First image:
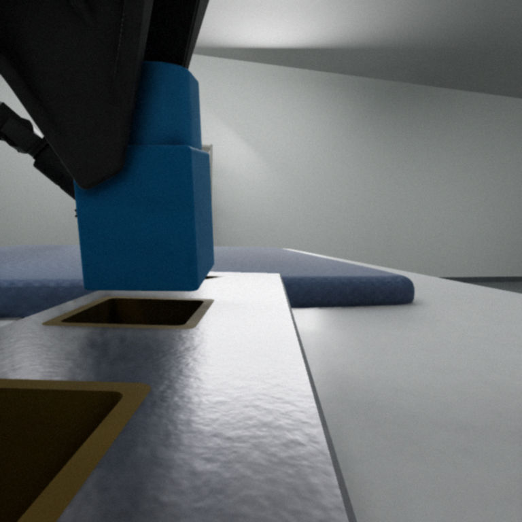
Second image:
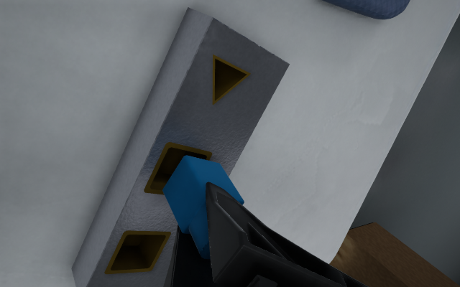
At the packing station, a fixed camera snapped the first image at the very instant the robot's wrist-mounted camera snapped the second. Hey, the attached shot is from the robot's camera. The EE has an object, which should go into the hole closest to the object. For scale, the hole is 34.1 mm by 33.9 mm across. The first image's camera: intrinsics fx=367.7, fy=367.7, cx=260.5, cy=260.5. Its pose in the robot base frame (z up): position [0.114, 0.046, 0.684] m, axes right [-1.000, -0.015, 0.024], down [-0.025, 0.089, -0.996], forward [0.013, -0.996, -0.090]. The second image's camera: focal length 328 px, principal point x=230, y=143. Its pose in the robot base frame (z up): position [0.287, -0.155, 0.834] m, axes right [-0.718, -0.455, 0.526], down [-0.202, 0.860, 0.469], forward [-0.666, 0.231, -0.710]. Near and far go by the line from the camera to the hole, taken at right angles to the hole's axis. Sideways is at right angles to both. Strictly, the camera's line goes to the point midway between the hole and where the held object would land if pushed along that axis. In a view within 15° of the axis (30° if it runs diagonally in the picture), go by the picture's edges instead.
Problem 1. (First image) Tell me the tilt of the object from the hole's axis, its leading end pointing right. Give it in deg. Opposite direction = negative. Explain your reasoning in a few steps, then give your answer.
Leading end at x=156, y=275
50 mm back along its center line: x=145, y=107
If it were straight, that would be at x=156, y=113
The difference has a component of 11.1 px left
At about 3.53 px/mm, that's 11.1 / 3.53 = 3.1 mm
Its tail end leans asin(3.1 / 50) = 4° that way, so its leading end points right
Answer: +4

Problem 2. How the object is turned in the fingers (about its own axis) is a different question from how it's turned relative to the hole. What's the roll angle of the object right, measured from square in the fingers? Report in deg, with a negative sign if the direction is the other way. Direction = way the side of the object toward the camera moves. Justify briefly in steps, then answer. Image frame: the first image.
Across its leading end, its midline runs from x=106, y=274 to x=207, y=275
Square in the fingers, that would run from x=106, y=274 to x=207, y=275
So it's rolled about 0°
Answer: 0

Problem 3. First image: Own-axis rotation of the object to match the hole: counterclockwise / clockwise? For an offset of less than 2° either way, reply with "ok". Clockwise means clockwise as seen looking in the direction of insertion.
ok

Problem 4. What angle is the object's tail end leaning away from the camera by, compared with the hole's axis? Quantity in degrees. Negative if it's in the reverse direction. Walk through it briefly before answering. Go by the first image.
Leading end at x=156, y=275
50 mm back along its center line: x=145, y=107
If it were straight, that would be at x=156, y=113
The difference has a component of 6.6 px towards the camera
At about 1.0 px/mm, that's 6.6 / 1.0 = 6.6 mm
Its tail end leans asin(6.6 / 50) = 8° that way, so its leading end points away from the camera
Answer: -8

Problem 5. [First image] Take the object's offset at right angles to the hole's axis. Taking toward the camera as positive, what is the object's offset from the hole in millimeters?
-1.7 mm

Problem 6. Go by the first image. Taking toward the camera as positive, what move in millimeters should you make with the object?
1.7 mm

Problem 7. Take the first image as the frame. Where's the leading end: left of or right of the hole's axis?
right

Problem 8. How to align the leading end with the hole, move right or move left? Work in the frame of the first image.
left
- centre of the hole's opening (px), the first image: x=141, y=309
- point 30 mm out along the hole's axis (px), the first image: x=141, y=213
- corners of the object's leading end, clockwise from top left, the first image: x=81, y=290, x=126, y=262, x=215, y=263, x=197, y=291
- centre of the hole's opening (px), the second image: x=179, y=171
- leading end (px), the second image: x=191, y=176
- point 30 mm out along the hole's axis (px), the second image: x=198, y=196
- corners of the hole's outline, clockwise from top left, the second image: x=169, y=146, x=207, y=155, x=188, y=193, x=148, y=188
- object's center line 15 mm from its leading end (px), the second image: x=200, y=191
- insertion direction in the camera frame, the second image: [-0.53, -0.47, 0.71]
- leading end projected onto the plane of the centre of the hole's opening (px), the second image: x=185, y=169
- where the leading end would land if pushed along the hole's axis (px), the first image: x=157, y=308
